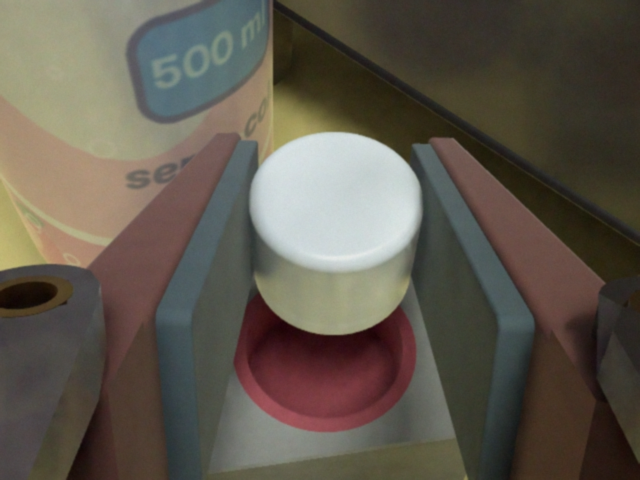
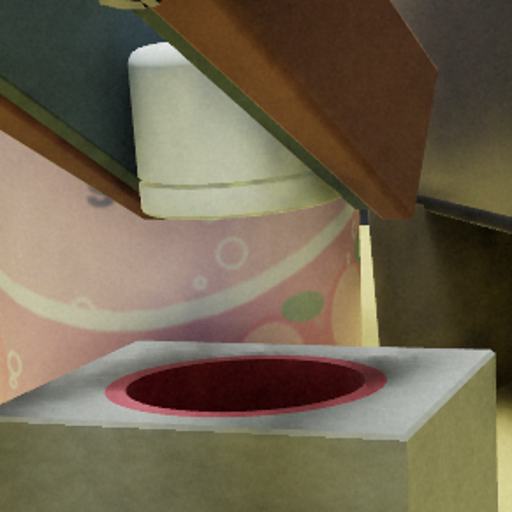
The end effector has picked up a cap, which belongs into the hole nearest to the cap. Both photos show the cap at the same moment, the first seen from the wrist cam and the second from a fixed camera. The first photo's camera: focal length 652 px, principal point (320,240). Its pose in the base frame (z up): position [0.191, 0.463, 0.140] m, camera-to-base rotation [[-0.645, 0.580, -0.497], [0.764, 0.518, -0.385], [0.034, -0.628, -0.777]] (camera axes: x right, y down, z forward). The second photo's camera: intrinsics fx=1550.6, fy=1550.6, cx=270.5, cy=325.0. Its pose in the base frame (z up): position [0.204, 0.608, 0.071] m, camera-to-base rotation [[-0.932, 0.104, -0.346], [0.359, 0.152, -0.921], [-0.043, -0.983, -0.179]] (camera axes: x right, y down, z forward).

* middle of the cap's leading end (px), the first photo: (332,265)
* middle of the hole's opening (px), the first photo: (324,343)
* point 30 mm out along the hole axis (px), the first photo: (332,249)
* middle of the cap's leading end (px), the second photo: (246,200)
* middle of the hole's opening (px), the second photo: (245,383)
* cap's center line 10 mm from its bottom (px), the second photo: (238,121)
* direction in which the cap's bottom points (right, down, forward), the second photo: [0.10, 0.97, 0.23]
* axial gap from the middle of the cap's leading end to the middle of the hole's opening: 23.3 mm
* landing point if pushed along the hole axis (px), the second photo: (254,380)
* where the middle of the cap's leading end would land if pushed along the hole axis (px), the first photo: (326,336)
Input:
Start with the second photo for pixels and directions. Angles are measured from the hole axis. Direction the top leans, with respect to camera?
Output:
Toward the camera.
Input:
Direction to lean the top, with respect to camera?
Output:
Away from the camera.
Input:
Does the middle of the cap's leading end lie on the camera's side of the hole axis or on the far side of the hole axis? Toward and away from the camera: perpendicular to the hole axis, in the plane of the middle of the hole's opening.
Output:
far side
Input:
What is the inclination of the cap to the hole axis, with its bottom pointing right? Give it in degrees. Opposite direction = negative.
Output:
3
